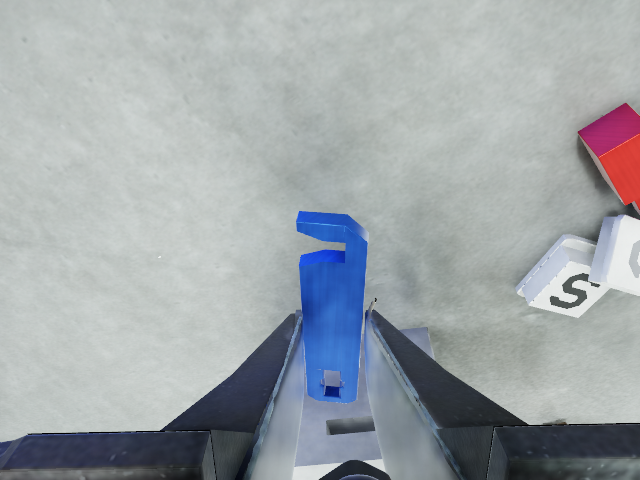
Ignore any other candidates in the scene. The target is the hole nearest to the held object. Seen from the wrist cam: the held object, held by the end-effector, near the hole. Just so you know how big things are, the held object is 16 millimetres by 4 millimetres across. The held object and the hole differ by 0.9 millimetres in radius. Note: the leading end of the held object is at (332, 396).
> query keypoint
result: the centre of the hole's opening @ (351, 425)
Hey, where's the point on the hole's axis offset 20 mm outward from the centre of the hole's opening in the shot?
(345, 394)
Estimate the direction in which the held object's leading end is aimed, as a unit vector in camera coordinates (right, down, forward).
[0.02, 0.72, 0.69]
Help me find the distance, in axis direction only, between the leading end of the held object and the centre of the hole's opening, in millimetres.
19 mm
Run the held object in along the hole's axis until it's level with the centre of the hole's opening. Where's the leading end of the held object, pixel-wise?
(339, 426)
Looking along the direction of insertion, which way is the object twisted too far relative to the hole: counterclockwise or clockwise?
clockwise
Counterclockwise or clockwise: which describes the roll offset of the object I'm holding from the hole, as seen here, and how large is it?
Clockwise, 9°.
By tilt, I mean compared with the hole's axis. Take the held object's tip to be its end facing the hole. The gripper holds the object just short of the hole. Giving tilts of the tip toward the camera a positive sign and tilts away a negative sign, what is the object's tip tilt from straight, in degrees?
-3°
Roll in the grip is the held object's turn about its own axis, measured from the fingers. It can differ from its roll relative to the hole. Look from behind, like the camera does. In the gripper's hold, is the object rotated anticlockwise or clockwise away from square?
It's rotated clockwise by 8 degrees.
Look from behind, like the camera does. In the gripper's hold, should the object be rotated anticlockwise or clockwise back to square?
It should be rotated anticlockwise by 8 degrees.
